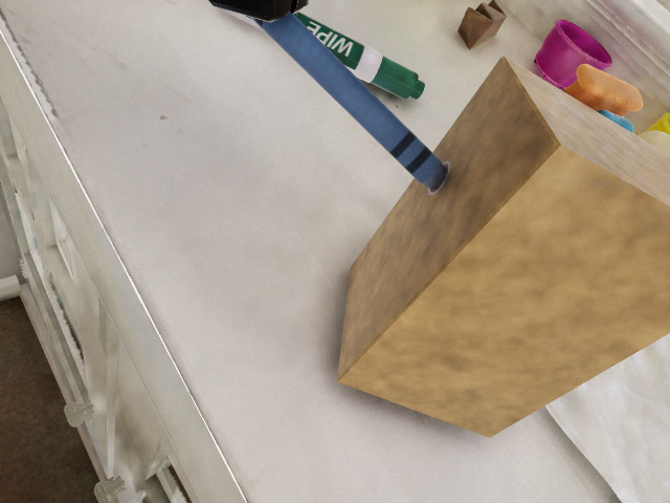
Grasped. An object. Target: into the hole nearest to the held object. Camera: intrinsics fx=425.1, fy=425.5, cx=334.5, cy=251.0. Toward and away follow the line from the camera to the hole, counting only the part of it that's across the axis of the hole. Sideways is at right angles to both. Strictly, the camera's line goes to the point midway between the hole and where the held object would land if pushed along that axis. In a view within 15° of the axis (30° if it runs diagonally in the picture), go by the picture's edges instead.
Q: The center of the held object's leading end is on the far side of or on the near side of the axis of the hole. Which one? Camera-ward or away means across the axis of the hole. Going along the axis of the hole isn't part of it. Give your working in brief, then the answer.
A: Leading end at (437, 179), hole at (438, 178)
Gap along the axis ≈ 1.7 mm
Pushed straight in, it lands at (443, 181)
Its miss has a component of 5.4 px to the near side
Scale that way ≈ 1.28 px/mm
Offset = 5.4 / 1.28 = 4.2 mm
Answer: Near side
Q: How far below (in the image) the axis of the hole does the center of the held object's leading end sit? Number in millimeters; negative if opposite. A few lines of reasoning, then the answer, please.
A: Leading end at (437, 179), hole at (438, 178)
Gap along the axis ≈ 1.7 mm
Pushed straight in, it lands at (443, 181)
Its miss has a component of 1.6 px toward the bottom of the picture
Scale that way ≈ 3.76 px/mm
Offset = 1.6 / 3.76 = 0.4 mm
Answer: 0.4
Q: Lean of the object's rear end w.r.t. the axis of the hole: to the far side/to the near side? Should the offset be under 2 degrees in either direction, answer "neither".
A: Far side
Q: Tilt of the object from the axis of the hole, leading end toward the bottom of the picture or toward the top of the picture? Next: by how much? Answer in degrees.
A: Down, 17 degrees
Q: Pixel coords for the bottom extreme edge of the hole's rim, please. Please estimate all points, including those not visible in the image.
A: (431, 192)
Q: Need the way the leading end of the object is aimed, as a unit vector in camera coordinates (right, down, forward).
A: [0.73, 0.68, 0.10]
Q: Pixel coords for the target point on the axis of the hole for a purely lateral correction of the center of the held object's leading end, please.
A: (433, 175)
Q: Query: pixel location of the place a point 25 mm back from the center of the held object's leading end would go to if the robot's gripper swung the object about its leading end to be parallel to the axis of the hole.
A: (355, 137)
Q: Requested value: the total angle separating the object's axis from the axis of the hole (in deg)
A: 20 degrees
